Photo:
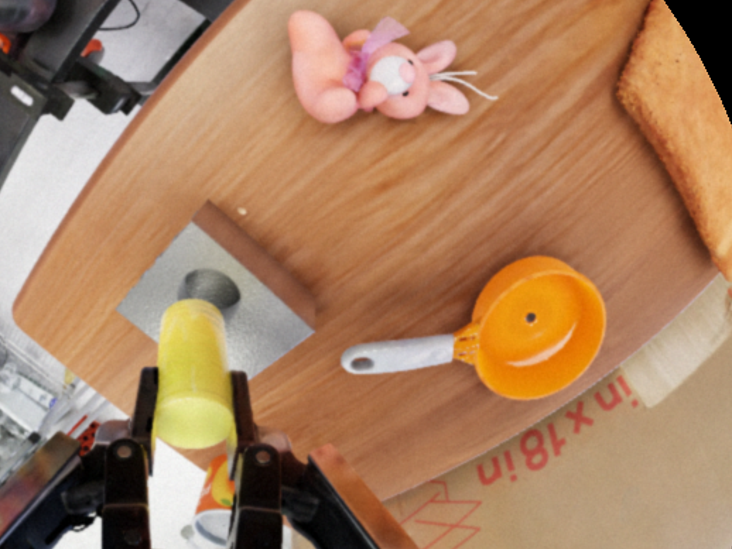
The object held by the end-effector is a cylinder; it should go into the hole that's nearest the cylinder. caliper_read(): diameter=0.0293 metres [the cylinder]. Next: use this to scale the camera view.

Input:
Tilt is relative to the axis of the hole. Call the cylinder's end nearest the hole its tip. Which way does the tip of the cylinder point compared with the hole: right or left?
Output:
Left
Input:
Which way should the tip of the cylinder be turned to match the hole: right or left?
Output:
Right
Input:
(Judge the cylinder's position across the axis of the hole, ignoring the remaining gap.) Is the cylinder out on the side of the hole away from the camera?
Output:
Yes
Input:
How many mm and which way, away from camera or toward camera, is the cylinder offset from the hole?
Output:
6 mm away from the camera.
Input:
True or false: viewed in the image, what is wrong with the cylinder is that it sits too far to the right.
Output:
False
